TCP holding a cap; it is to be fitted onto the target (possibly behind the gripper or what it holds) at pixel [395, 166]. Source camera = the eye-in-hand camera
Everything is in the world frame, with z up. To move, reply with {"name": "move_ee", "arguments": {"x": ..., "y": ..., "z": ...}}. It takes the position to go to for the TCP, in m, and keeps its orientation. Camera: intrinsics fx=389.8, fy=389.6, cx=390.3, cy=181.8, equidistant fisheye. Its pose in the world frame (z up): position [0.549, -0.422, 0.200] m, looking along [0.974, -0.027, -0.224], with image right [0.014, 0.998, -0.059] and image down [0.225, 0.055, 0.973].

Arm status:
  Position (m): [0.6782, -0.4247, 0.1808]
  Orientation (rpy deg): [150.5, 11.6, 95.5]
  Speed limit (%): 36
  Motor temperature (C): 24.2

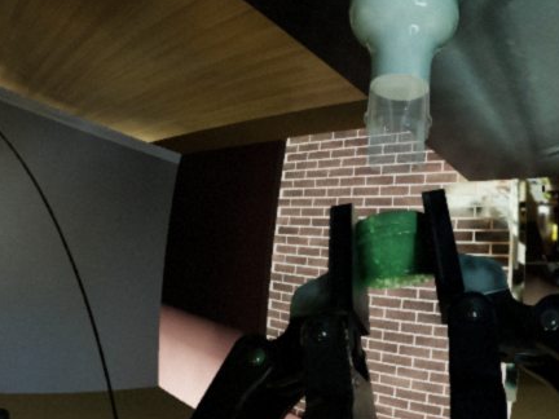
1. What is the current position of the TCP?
[0.6782, -0.4247, 0.1808]
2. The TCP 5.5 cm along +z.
{"name": "move_ee", "arguments": {"x": 0.6782, "y": -0.4247, "z": 0.2358}}
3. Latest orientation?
[150.5, 11.6, 95.5]
